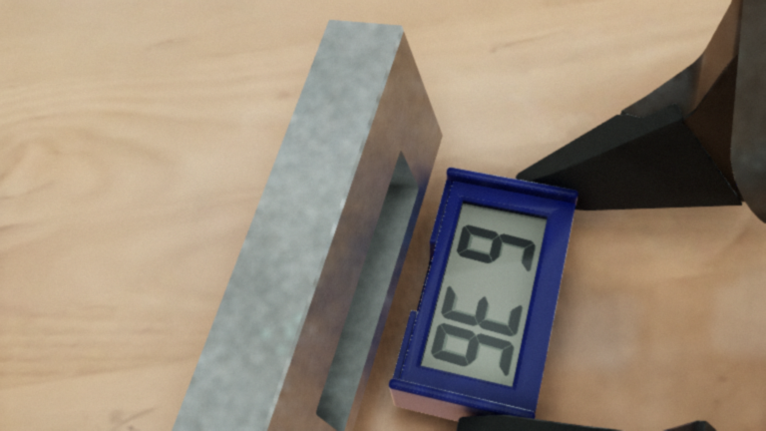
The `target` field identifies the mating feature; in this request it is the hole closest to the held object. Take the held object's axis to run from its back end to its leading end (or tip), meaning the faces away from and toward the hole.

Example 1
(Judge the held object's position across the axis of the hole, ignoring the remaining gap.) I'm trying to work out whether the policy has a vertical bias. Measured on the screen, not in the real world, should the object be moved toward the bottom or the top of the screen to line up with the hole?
Bottom

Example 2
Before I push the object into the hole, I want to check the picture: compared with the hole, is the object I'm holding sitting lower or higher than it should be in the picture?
higher

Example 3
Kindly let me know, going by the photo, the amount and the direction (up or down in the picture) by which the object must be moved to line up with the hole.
Down, 3.9 mm

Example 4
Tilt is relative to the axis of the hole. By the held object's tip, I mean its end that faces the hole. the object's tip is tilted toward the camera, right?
yes

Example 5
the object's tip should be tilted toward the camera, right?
no

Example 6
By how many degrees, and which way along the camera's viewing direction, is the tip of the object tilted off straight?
9° toward the camera

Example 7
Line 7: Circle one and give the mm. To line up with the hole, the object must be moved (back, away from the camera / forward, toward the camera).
Forward, toward the camera, 25.6 mm

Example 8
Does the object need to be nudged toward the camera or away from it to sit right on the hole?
Toward it
